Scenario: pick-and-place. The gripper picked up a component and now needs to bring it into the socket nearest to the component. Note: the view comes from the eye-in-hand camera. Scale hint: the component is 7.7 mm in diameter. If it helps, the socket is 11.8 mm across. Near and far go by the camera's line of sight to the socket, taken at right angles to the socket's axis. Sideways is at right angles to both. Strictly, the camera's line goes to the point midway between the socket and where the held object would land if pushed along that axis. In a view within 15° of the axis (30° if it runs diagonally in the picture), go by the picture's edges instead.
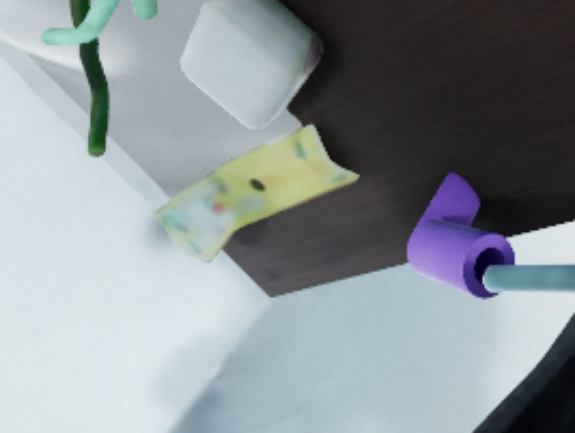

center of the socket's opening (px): [489, 266]
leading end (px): [492, 278]
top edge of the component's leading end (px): [495, 265]
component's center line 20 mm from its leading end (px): [538, 278]
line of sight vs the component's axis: 42 deg
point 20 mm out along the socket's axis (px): [526, 277]
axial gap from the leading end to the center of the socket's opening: 4.8 mm
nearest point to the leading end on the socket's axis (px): [498, 268]
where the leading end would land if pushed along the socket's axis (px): [484, 275]
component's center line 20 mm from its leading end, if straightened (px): [529, 291]

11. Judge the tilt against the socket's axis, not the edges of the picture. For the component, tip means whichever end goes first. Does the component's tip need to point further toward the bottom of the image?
No

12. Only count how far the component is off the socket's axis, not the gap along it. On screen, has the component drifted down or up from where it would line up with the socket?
Down

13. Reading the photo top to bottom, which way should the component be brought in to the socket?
Toward the top

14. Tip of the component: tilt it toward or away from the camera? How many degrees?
Away, 6°
